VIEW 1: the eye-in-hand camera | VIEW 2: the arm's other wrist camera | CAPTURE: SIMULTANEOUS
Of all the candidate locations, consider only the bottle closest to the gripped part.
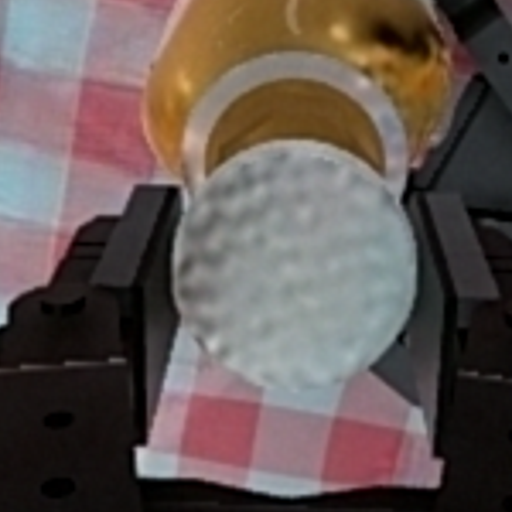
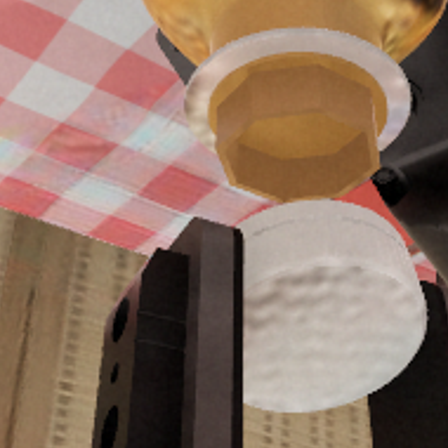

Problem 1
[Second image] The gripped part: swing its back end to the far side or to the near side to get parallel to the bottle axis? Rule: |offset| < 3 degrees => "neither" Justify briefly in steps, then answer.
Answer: If it were straight, the gripped part would be seen about 62° from end-on
It's seen about 47° from end-on
Its back end leans 62 - 47 = 15° to the near side, so its leading end points to the far side
=> far side
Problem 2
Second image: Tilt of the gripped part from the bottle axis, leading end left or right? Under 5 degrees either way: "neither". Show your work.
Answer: Leading end at (303, 282)
10 mm back along its center line: (314, 327)
If it were straight, that would be at (304, 338)
The difference has a component of 9.7 px right
At about 6.38 px/mm, that's 9.7 / 6.38 = 1.5 mm
Its back end leans asin(1.5 / 10) = 9° that way, so its leading end points left
=> left
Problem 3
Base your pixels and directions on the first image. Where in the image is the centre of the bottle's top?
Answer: (294, 187)
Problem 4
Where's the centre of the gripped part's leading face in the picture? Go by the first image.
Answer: (294, 255)
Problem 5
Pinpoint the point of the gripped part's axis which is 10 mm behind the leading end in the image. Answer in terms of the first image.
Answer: (294, 266)
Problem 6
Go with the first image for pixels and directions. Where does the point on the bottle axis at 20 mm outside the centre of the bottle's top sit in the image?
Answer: (293, 240)
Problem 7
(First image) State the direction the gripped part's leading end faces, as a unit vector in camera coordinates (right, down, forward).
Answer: [0.03, -0.06, 1.00]
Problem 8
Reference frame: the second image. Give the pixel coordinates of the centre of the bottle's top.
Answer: (299, 159)
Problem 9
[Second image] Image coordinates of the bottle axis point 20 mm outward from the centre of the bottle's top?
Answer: (301, 256)
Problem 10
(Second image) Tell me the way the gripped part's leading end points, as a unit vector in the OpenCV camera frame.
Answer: [-0.17, -0.61, 0.77]
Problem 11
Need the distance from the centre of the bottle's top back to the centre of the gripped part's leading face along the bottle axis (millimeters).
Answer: 24.5
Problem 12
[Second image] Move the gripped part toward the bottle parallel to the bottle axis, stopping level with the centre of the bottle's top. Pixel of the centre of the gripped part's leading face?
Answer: (299, 160)
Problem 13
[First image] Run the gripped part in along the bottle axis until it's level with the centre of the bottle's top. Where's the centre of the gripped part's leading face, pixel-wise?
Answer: (295, 189)
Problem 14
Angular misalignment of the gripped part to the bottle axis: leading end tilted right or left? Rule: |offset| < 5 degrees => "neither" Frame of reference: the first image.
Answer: neither
